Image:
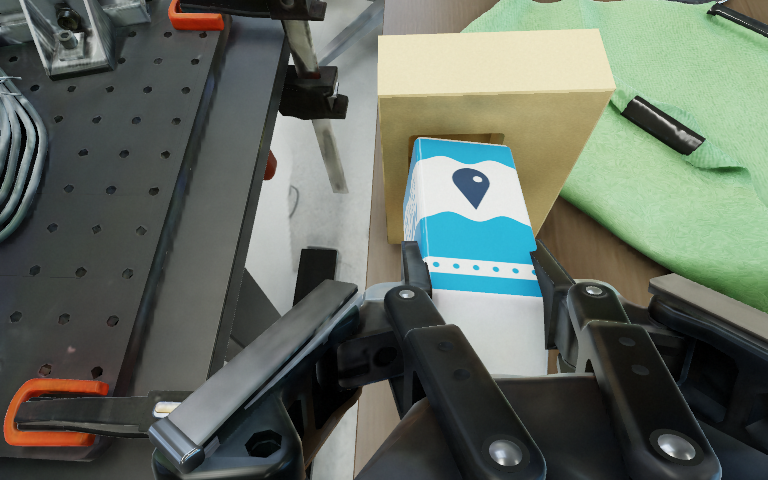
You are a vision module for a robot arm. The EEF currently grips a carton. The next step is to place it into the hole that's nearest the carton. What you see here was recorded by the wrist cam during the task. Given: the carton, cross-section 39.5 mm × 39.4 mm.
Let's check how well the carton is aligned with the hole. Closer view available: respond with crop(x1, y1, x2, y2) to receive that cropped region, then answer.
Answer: crop(210, 40, 600, 430)
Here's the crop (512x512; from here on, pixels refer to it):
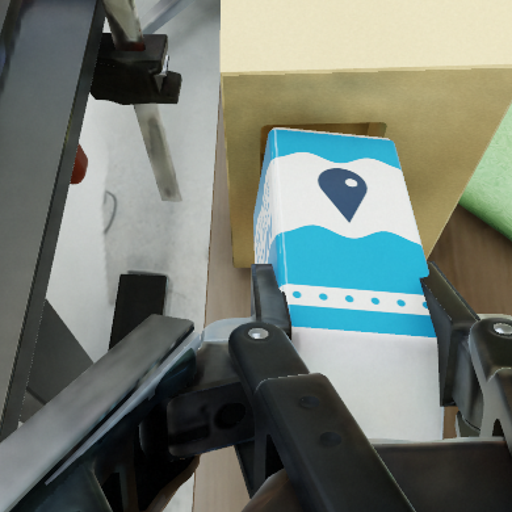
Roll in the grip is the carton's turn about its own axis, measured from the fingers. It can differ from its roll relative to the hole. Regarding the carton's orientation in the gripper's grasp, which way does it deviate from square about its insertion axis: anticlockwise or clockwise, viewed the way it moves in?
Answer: Clockwise
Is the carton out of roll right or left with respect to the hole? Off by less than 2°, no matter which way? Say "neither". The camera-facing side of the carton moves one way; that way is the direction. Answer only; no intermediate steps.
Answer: right
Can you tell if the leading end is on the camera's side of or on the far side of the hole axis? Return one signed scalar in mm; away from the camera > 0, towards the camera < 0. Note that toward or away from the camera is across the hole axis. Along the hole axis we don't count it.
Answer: -4.6
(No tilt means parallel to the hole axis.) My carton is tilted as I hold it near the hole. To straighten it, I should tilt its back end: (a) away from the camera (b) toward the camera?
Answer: a
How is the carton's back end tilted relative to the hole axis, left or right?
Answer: right
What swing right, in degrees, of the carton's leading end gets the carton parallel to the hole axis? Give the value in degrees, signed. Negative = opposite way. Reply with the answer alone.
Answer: +2
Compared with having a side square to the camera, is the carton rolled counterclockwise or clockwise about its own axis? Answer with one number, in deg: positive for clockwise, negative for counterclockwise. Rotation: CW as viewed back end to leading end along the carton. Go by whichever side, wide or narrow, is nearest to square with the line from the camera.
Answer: +18
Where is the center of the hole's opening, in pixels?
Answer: (318, 161)
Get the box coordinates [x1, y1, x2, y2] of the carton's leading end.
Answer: [253, 124, 393, 224]
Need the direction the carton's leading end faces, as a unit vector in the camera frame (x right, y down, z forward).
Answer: [0.01, -0.75, 0.67]
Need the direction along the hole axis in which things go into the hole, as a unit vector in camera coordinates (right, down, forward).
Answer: [0.00, -0.89, 0.45]
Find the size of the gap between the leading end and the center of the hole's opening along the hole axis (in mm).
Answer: 9.8
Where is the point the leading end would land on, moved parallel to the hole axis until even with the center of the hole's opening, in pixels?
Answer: (316, 153)
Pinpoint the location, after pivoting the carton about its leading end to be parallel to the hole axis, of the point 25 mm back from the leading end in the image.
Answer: (324, 244)
